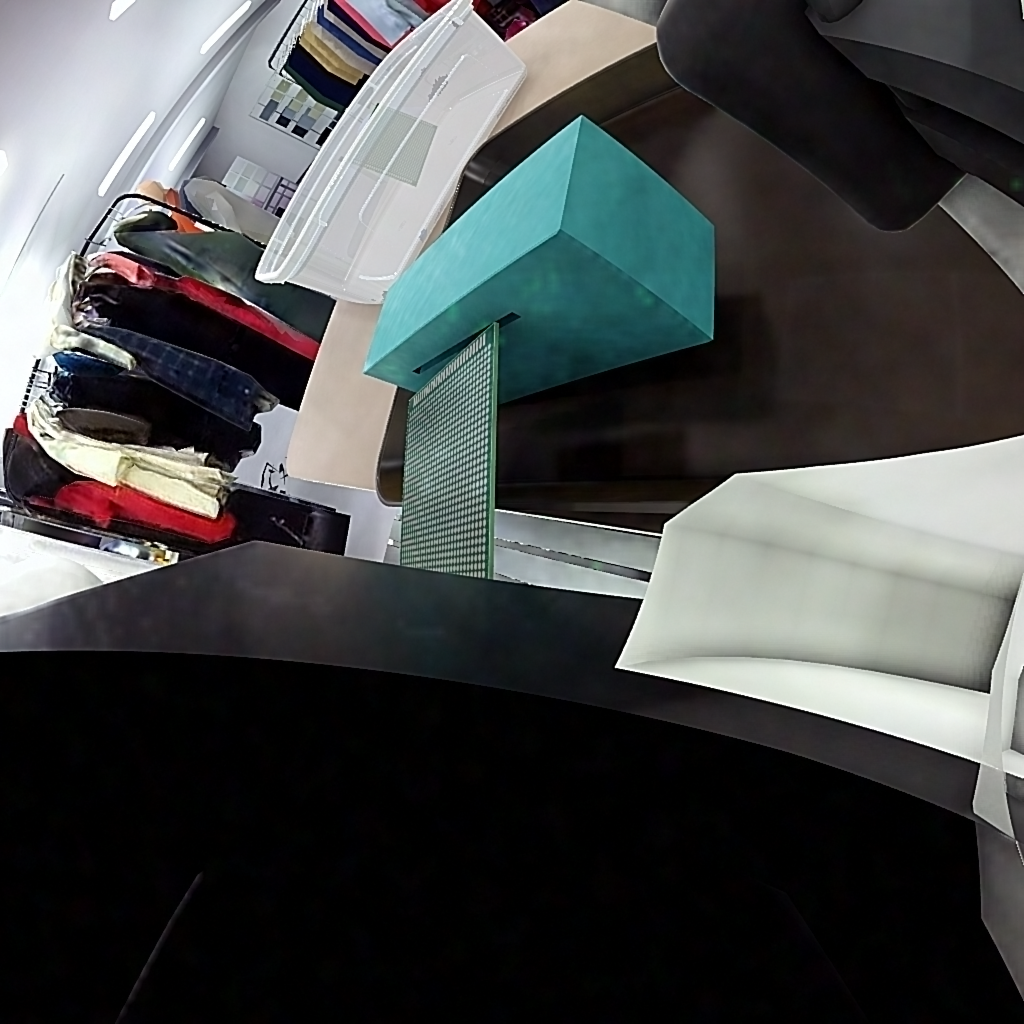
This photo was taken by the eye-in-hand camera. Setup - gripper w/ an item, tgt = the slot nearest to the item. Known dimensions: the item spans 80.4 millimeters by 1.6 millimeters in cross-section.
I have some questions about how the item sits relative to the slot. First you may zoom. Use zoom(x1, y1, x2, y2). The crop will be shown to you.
zoom(220, 200, 590, 570)
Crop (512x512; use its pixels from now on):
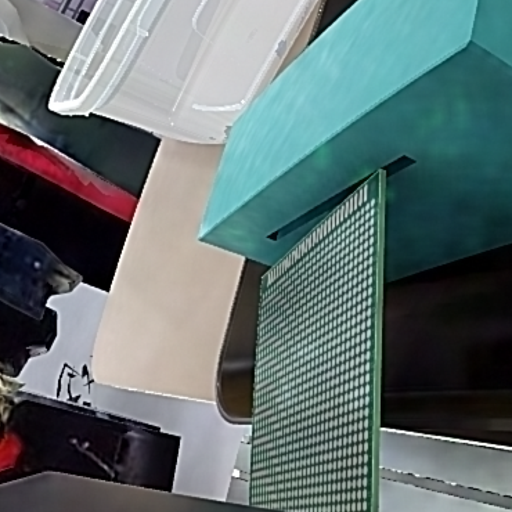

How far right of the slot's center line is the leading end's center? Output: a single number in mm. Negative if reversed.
-2.4

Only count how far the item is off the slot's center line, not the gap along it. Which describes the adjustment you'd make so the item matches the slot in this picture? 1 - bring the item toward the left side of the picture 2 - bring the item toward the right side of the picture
2

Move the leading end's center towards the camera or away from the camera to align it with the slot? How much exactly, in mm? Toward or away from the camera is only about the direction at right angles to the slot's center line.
0.9 mm towards

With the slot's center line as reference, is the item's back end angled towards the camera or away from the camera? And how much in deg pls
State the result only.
4° towards

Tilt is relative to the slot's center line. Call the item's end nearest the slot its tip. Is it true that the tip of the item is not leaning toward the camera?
Yes

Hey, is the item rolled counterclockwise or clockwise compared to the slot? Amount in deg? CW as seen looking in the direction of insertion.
4° counterclockwise

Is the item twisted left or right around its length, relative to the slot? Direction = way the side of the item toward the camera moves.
left

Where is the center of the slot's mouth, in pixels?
[328, 204]

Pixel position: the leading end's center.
[313, 231]

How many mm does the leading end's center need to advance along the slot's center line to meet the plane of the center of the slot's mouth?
9.0 mm

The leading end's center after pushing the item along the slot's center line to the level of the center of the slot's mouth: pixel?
[320, 204]
